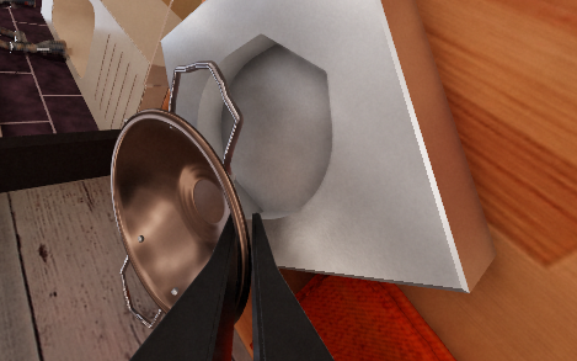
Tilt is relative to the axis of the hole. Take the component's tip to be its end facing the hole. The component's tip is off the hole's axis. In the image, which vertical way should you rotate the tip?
Down
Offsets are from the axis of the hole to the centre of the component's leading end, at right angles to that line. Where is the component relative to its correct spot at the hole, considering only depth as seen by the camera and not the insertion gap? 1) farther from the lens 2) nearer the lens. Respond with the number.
1
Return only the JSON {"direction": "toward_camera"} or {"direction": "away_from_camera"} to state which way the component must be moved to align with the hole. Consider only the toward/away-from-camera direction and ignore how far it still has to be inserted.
{"direction": "toward_camera"}
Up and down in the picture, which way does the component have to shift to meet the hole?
Up
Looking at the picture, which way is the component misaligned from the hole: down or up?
Down
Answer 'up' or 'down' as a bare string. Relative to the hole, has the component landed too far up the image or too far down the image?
down
